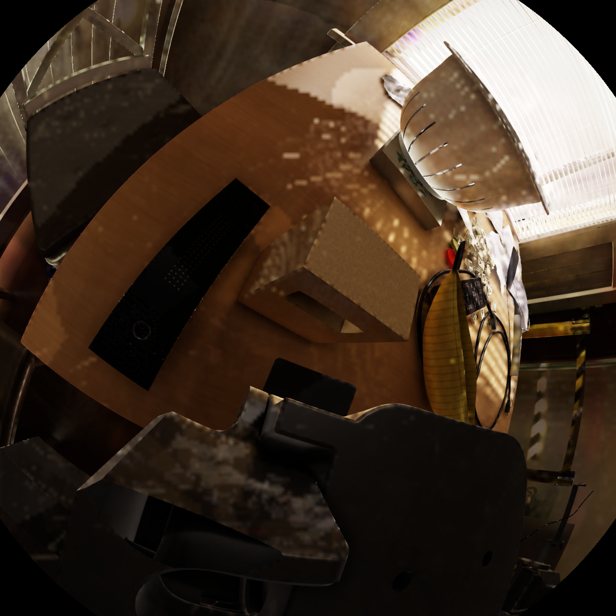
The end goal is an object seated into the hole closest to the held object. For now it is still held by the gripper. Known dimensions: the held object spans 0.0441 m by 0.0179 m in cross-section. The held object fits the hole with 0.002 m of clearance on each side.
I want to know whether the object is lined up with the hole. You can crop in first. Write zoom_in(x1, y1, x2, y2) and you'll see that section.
zoom_in(250, 260, 450, 460)
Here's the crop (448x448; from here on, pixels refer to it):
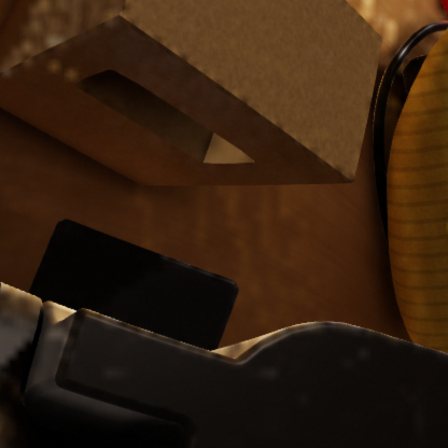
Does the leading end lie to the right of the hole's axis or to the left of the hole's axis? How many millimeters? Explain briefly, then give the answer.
Leading end at [150, 252], hole at [166, 123]
Gap along the axis ≈ 32.1 mm
Pushed straight in, it lands at [194, 132]
Its miss has a component of 29.7 px to the right
Scale that way ≈ 3.97 px/mm
Offset = 29.7 / 3.97 = 7.5 mm
Final answer: 7.5 mm right
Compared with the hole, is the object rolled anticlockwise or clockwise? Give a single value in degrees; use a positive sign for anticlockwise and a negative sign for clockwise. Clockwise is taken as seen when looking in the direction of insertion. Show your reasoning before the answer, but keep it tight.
Across its leading end, its midline runs from [66, 220] to [237, 283]
Matched to the hole, that would run from [74, 219] to [214, 280]
So it's rolled about 38° anticlockwise
Final answer: 38
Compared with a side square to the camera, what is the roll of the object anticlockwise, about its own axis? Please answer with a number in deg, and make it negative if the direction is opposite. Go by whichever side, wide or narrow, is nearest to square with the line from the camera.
3
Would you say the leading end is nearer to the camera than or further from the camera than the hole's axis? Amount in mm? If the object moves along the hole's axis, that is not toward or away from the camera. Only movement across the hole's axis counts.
0.4 mm nearer
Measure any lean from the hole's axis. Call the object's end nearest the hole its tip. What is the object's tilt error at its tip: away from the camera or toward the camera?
The tip is off by 3° toward the camera.
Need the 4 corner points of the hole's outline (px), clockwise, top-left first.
[69, 82], [113, 68], [258, 161], [205, 164]
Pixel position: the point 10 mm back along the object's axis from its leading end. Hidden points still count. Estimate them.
[135, 292]
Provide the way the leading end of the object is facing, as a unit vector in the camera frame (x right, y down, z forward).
[0.36, -0.89, 0.29]
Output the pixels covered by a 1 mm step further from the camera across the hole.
1.3
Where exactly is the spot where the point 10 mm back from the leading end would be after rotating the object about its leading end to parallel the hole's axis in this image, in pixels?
[135, 292]
